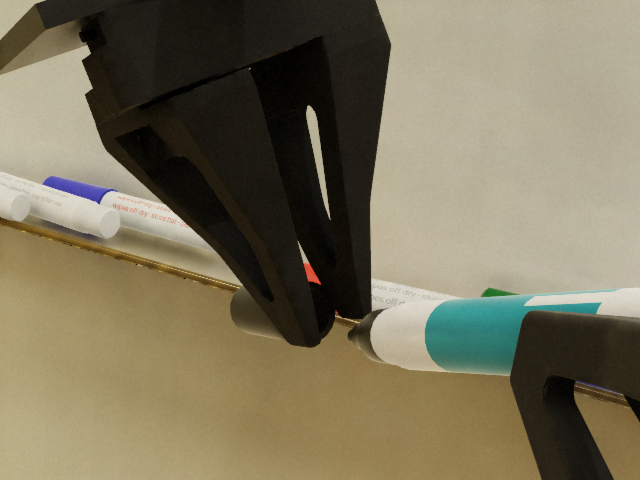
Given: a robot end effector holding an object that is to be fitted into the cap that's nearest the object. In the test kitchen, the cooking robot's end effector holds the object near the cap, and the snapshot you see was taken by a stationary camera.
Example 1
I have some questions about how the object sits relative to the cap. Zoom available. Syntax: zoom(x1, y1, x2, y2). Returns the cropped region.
zoom(230, 260, 410, 440)
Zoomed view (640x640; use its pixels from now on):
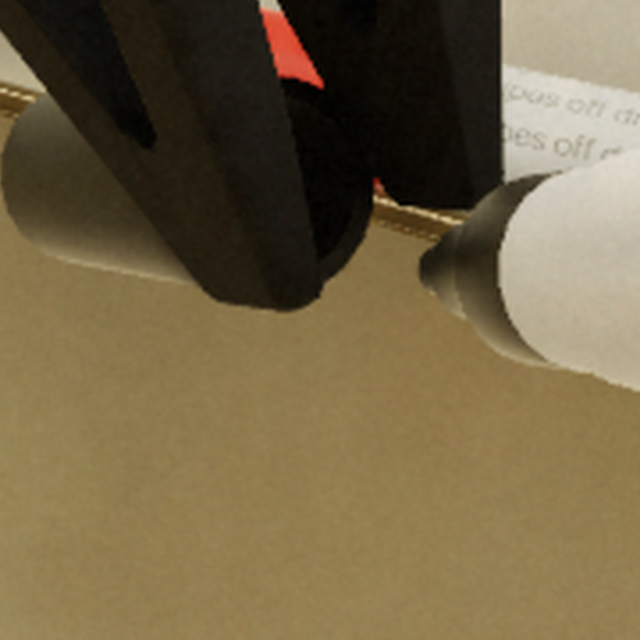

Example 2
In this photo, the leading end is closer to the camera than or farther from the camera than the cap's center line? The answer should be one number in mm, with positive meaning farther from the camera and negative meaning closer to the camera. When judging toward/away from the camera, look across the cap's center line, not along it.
2.6

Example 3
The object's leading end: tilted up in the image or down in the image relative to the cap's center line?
down

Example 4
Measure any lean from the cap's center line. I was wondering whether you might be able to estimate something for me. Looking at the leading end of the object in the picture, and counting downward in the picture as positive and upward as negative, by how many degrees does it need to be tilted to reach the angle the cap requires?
-3°

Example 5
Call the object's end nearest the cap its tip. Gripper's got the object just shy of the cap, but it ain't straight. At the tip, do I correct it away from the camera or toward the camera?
Toward

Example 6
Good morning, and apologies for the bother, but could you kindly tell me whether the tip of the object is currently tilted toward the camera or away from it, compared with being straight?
Away

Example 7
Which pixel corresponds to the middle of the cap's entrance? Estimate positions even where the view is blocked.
(275, 187)

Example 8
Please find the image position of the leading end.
(430, 270)

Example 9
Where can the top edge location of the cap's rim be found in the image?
(284, 96)

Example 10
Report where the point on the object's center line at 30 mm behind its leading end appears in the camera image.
(611, 269)

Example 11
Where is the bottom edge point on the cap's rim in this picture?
(267, 278)

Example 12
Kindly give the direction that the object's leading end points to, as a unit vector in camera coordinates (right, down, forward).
[-0.38, 0.08, 0.92]

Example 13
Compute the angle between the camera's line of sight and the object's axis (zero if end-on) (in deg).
24°

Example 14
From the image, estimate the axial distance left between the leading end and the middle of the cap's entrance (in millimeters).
22.0 mm

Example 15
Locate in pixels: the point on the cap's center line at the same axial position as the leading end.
(406, 197)

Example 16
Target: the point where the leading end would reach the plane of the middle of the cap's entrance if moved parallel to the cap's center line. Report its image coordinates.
(299, 255)
